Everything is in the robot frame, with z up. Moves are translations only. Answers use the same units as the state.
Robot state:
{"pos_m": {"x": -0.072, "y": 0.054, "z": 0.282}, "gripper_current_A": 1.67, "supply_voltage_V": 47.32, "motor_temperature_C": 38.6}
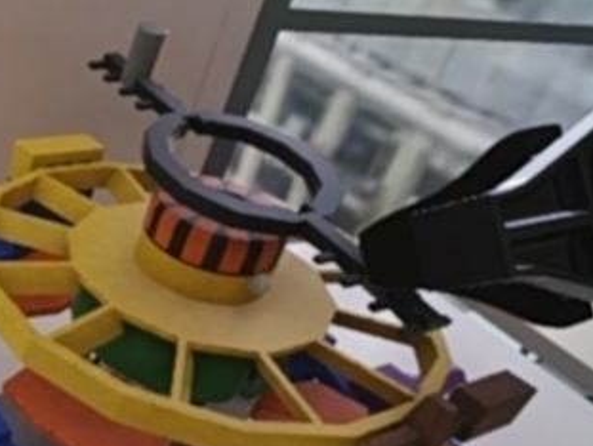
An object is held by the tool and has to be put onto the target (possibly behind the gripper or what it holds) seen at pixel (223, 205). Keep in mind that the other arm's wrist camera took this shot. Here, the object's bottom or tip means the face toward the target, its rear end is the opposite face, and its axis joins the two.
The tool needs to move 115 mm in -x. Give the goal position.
{"x": -0.187, "y": 0.054, "z": 0.282}
